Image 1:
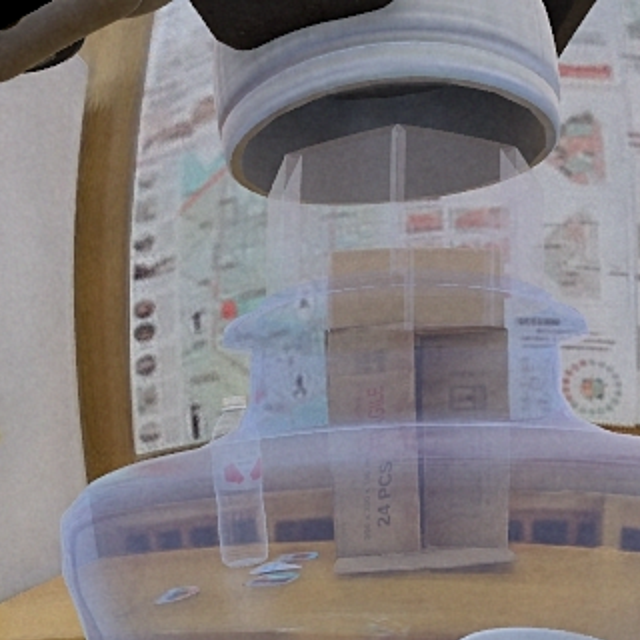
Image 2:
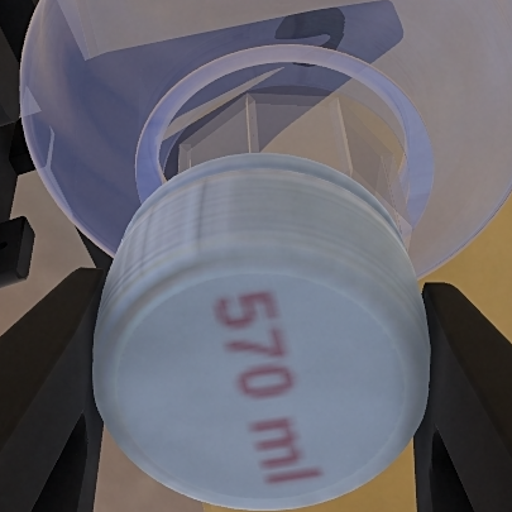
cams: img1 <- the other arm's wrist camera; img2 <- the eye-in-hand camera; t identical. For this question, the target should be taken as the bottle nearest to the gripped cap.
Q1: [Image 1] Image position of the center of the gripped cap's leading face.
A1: (393, 152)
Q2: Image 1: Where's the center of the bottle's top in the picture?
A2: (404, 184)
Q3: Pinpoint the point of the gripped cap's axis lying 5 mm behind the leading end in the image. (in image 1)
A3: (389, 115)
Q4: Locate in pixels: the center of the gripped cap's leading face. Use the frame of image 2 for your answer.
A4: (262, 278)
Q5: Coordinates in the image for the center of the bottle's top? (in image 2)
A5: (291, 262)
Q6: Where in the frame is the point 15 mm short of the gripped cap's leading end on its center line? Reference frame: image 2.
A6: (260, 367)
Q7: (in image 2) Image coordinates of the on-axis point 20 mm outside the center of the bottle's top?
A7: (304, 393)
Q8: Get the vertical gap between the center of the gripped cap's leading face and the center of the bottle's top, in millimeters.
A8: 3 mm
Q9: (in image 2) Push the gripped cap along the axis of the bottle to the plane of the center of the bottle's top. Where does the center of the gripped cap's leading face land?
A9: (261, 263)
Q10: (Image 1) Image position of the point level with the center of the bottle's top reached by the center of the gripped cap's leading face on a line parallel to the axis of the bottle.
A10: (393, 172)
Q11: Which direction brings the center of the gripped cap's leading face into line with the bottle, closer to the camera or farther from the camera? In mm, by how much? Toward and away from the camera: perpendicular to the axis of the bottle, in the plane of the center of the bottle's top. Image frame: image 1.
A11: farther, 3 mm
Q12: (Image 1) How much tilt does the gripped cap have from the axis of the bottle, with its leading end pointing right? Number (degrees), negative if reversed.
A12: 4.9
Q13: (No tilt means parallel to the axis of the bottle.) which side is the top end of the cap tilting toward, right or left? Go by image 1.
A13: left
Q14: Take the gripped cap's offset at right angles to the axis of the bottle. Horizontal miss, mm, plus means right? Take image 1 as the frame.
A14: -1 mm
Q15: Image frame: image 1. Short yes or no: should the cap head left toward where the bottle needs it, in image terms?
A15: No
